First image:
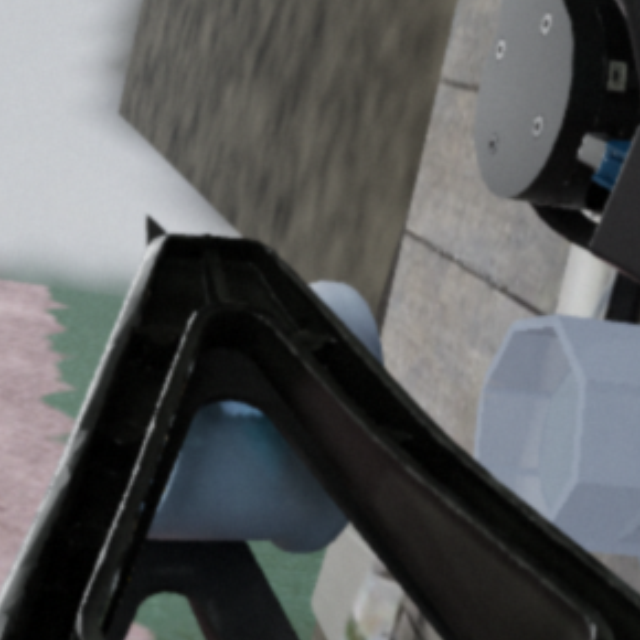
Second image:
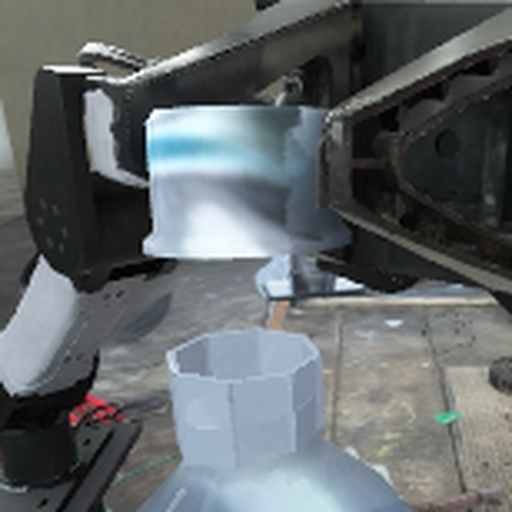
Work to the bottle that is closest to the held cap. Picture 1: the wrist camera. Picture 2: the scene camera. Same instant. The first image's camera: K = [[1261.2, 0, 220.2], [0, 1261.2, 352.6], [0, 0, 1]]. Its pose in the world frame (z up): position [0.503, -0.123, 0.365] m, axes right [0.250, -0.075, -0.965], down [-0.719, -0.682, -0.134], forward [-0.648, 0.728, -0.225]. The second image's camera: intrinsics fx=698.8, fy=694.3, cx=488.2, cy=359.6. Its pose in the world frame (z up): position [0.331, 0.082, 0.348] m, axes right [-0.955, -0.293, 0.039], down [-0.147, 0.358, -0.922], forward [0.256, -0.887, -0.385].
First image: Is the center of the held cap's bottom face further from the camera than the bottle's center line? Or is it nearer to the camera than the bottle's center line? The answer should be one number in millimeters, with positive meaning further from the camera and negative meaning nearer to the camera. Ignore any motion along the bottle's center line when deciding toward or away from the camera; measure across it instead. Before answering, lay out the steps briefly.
The first image: leading end at [314, 417], bottle at [524, 427]
The second image: leading end at [252, 245], bottle at [243, 351]
Let g be the gap along the axis, d the offset away from the first image's camera, and s the offset downward in the first image
s ≈ 2.0 mm
In the first image it looks 24.5 mm out along the axis: 0.89 g + 0.45 d = 24.5
In the second image it looks 17.8 mm out along the axis: 0.93 g - 0.36 d + 0.04 s = 17.8
Solving: g = 22.7 mm, d = 9.5 mm
Answer: +9.5
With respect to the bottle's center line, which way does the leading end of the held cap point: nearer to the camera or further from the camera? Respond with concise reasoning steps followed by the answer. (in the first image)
If it were straight, the held cap would be seen about 72° from end-on
It's seen about 65° from end-on
Its tail end leans 72 - 65 = 7° nearer to the camera, so its leading end points further from the camera
Answer: Further
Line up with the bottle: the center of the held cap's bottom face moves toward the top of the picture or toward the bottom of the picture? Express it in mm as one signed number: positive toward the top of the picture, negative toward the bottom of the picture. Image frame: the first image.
+2.0
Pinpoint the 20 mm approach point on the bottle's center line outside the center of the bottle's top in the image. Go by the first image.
[364, 406]
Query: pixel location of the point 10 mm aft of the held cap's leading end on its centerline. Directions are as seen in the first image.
[238, 407]
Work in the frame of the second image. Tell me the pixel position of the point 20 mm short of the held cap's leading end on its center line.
[238, 121]
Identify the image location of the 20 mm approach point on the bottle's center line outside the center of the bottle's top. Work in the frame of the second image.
[233, 249]
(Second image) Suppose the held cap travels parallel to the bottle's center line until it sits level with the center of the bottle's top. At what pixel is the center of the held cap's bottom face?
[263, 368]
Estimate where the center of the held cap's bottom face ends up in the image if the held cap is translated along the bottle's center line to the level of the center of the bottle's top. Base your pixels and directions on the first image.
[487, 439]
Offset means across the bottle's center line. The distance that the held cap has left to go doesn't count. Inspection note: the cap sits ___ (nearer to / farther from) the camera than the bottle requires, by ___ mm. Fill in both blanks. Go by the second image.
Nearer to, 9.1 mm
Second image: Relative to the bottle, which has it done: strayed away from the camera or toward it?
toward
